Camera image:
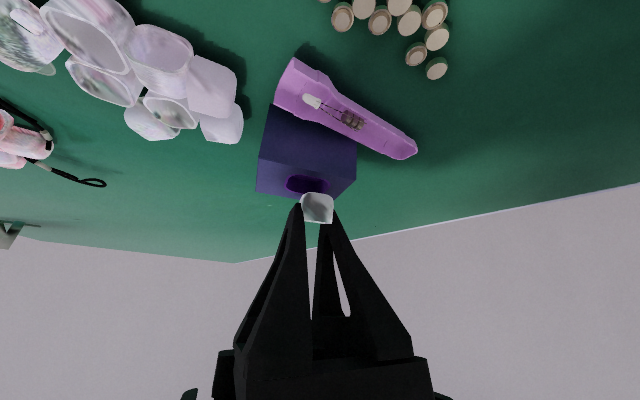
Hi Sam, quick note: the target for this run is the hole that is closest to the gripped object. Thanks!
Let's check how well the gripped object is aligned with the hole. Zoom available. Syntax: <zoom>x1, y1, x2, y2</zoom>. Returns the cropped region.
<zoom>240, 130, 360, 250</zoom>
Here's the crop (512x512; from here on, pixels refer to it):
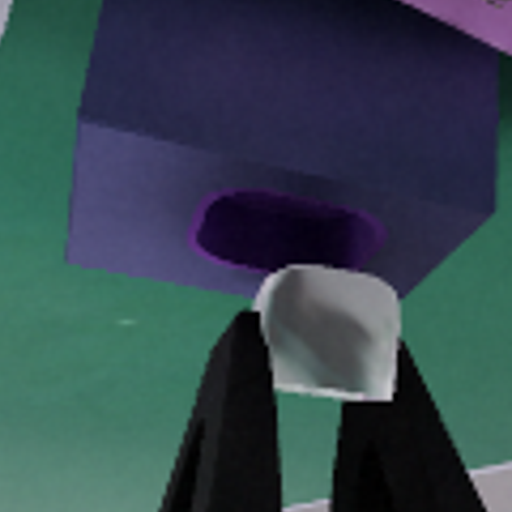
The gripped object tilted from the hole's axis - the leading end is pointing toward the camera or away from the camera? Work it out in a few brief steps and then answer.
Leading end at (330, 277)
10 mm back along its center line: (321, 346)
If it were straight, that would be at (324, 342)
The difference has a component of 5.6 px away from the camera
At about 2.39 px/mm, that's 5.6 / 2.39 = 2.3 mm
Its rear end leans asin(2.3 / 10) = 13° that way, so its leading end points toward the camera
Answer: Toward
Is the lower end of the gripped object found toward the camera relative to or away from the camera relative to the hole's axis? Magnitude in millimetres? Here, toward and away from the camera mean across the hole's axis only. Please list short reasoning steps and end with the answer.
Leading end at (330, 277), hole at (284, 239)
Gap along the axis ≈ 2.4 mm
Pushed straight in, it lands at (331, 262)
Its miss has a component of 18.7 px away from the camera
Scale that way ≈ 3.05 px/mm
Offset = 18.7 / 3.05 = 6.1 mm
Answer: Away, 6.1 mm
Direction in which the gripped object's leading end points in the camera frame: [0.13, -0.98, 0.16]
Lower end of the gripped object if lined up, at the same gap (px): (282, 254)
